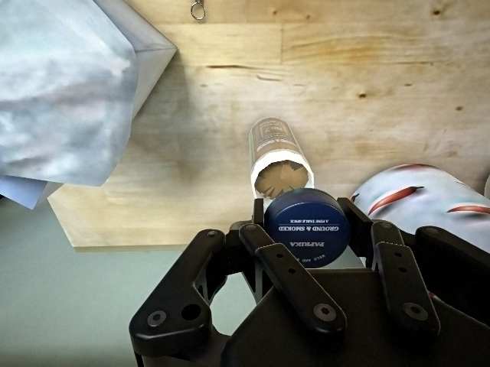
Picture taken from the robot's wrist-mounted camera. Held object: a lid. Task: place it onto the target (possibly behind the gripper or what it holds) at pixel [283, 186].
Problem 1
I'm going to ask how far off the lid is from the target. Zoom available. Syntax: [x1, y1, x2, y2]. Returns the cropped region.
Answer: [190, 130, 370, 310]
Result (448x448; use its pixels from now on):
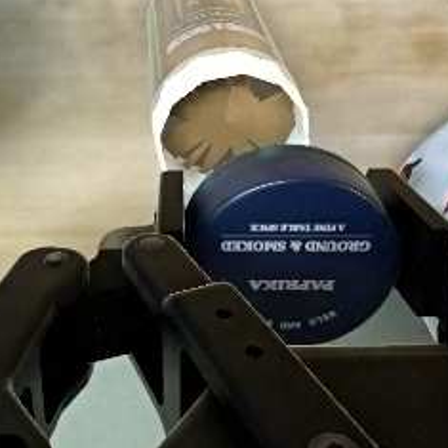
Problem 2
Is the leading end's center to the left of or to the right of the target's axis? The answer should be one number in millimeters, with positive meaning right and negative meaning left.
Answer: 4.9
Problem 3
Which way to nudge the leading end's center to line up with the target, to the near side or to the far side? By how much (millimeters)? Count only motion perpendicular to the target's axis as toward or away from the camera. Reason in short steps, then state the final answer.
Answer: Leading end at (280,232), target at (232,140)
Gap along the axis ≈ 29.0 mm
Pushed straight on, it lands at (259,170)
Its miss has a component of 36.3 px to the far side
Scale that way ≈ 2.78 px/mm
Offset = 36.3 / 2.78 = 13.1 mm
Answer: near side, 13.1 mm
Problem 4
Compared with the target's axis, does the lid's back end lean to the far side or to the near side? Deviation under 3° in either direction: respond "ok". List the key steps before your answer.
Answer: If it were straight, the lid would be seen about 42° from end-on
It's seen about 36° from end-on
Its back end leans 42 - 36 = 6° to the near side, so its leading end points to the far side
Answer: near side
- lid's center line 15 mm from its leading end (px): (291,268)
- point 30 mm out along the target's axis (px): (250,202)
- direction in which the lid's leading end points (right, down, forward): [0.03, -0.42, 0.91]
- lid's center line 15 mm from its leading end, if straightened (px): (293,273)
